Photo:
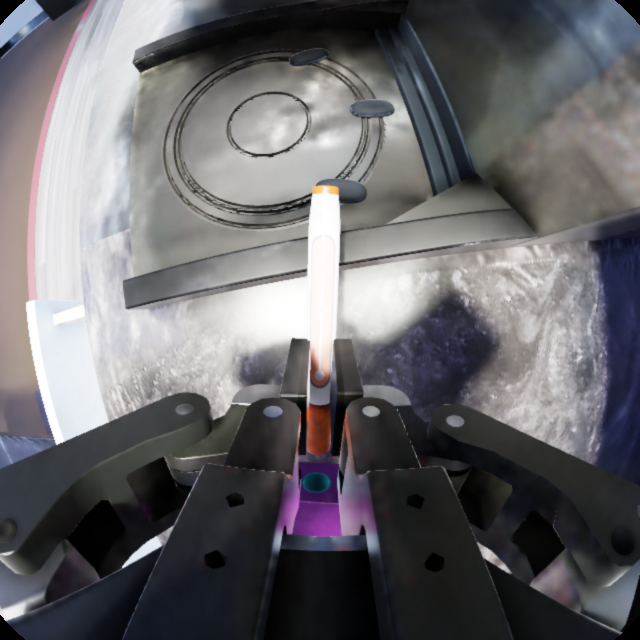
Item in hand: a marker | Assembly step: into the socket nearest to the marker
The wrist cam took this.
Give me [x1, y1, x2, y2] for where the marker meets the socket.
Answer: [260, 350, 440, 530]
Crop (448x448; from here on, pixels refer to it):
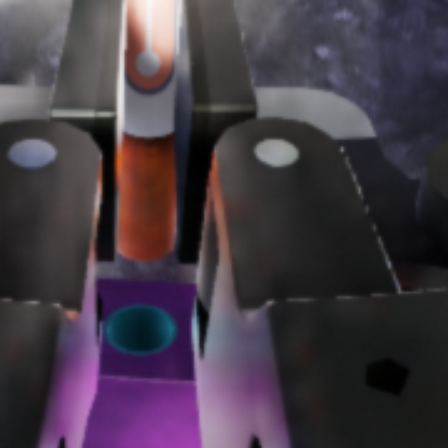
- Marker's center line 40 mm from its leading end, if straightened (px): (145, 17)
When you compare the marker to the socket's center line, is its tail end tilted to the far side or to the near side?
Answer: Near side
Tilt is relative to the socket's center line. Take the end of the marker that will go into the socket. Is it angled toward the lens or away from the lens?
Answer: Away from the lens
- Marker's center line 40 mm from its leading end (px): (150, 21)
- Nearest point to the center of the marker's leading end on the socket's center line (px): (140, 241)
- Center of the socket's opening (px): (140, 329)
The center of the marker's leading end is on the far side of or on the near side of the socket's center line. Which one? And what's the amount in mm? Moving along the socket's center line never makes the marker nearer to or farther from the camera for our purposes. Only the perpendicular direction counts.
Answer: Near side, 0.3 mm
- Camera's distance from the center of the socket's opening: 14.0 cm
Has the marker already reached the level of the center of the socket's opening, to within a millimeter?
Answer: No
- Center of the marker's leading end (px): (143, 242)
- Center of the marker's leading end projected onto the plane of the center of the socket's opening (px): (143, 330)
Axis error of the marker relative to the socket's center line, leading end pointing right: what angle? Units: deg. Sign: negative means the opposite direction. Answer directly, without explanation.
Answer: -1.0
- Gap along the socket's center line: 21.0 mm
